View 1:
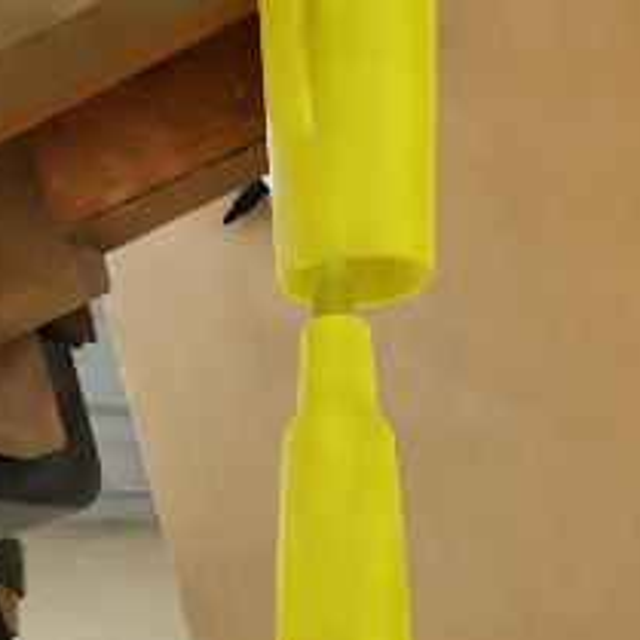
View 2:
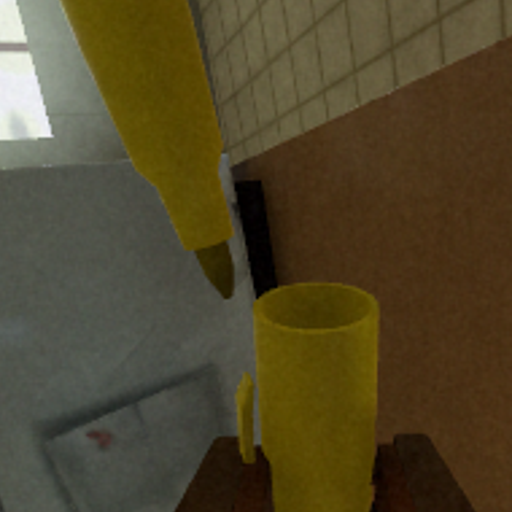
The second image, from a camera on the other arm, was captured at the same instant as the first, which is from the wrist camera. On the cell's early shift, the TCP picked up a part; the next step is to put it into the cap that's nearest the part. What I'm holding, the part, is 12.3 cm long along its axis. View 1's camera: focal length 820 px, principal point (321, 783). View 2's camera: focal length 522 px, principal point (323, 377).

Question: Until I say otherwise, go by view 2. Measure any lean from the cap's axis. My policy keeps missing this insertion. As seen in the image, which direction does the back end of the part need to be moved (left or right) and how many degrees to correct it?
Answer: Right, 13 degrees

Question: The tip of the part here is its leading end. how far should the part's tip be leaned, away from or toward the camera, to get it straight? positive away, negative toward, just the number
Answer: +5°

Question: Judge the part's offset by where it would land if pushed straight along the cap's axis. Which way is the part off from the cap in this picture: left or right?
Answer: left

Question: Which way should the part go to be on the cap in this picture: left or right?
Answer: right

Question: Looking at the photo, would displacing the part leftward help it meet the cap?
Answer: No

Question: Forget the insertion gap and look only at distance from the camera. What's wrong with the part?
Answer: Too far from the camera.

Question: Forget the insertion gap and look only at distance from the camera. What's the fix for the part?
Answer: Move it toward the camera.
